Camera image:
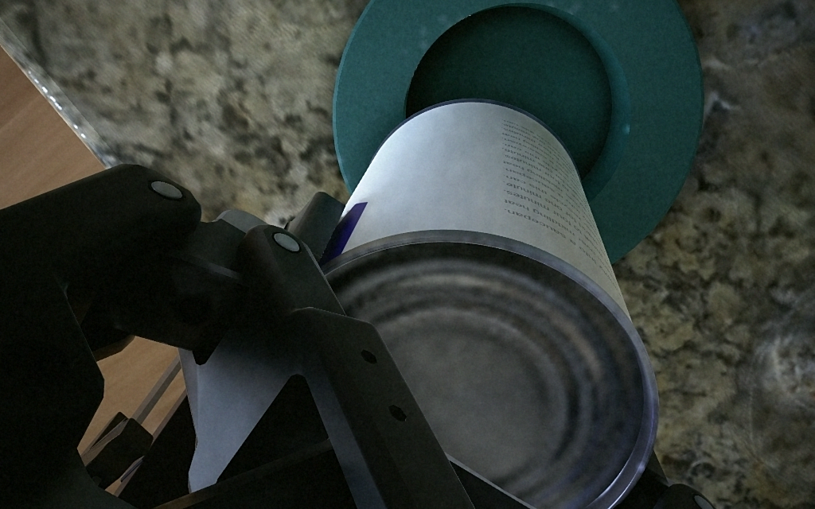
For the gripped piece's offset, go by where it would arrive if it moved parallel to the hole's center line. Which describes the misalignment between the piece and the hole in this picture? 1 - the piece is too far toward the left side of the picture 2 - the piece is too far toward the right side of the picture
1
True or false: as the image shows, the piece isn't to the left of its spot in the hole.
False
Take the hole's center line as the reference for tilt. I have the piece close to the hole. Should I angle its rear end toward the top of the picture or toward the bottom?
Top
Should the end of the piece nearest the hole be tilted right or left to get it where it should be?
left
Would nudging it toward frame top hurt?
No
